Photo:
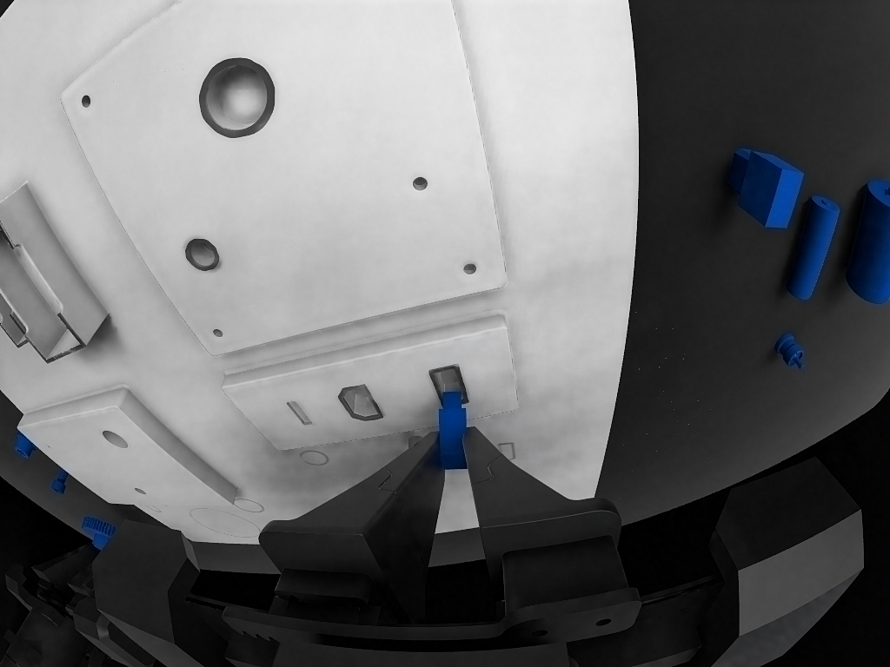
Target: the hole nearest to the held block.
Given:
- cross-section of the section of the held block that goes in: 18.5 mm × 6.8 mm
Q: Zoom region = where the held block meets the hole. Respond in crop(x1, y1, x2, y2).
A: crop(360, 330, 520, 490)
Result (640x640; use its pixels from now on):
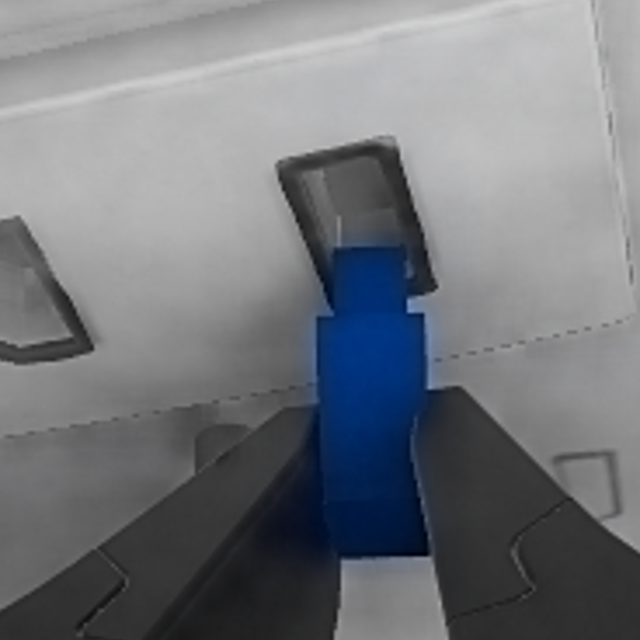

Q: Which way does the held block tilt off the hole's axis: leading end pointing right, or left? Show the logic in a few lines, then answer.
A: Leading end at [372, 309]
20 mm back along its center line: [375, 474]
If it were straight, that would be at [391, 480]
The difference has a component of 14.8 px left
At about 10.95 px/mm, that's 14.8 / 10.95 = 1.4 mm
Its tail end leans asin(1.4 / 20) = 4° that way, so its leading end points right
Answer: Right

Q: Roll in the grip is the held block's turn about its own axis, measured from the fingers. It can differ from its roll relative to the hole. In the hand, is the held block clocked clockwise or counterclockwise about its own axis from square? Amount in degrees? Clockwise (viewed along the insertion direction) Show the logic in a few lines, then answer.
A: Across its leading end, its midline runs from [337, 310] to [406, 308]
Square in the fingers, that would run from [338, 313] to [405, 305]
So it's rolled about 8° clockwise
Answer: Clockwise, 8°

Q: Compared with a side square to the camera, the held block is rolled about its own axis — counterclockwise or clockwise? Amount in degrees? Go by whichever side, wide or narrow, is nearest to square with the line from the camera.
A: Counterclockwise, 1°

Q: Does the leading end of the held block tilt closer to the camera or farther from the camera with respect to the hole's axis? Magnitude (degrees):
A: Farther, 4°

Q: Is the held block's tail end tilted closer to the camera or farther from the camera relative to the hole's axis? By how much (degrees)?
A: Closer, 4°

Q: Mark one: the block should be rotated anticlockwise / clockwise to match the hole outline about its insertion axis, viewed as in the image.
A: anticlockwise

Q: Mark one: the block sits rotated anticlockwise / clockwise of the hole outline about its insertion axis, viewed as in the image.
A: clockwise

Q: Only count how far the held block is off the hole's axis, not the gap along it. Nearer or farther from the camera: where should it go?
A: nearer

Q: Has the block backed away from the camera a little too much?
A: Yes

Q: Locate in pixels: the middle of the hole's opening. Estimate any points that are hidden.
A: [360, 230]

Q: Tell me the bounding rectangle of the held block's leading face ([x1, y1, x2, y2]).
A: [333, 245, 407, 367]

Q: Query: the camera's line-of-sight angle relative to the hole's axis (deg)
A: 50°

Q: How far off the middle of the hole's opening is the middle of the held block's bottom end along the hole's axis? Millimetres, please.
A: 2.4 mm

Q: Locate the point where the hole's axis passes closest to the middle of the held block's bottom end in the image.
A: [363, 249]
